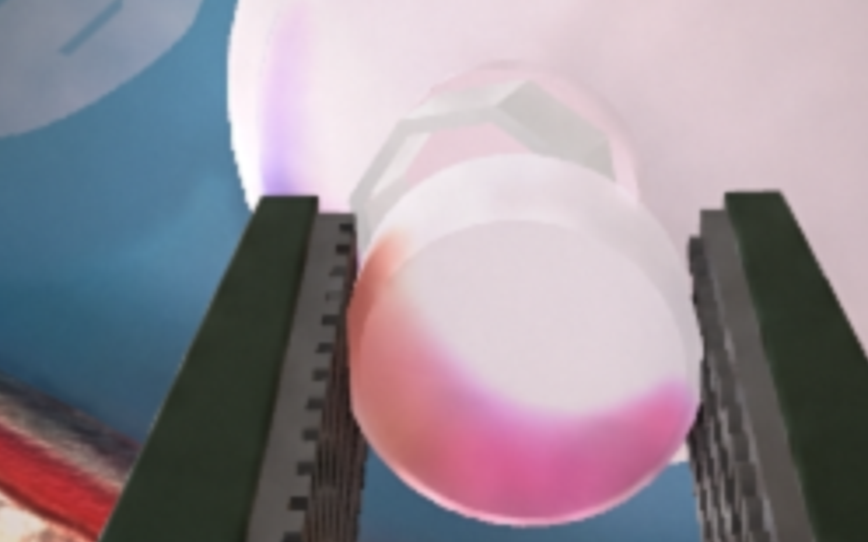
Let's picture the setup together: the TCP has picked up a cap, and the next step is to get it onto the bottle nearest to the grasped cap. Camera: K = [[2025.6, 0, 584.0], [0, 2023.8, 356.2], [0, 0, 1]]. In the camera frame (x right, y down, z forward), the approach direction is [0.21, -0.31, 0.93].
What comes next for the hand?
Swing the cap's tail end 14° left, pivoting on its leading end. Shift the cap 6.6 mm left and 4.3 mm toward the top of the picture. Then guide it straight on.
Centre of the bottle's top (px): (472, 231)
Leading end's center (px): (524, 311)
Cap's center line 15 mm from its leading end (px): (524, 367)
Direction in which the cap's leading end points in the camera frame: [-0.03, -0.30, 0.95]
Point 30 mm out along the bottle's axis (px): (363, 336)
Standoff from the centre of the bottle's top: 8.4 mm
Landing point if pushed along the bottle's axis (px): (547, 283)
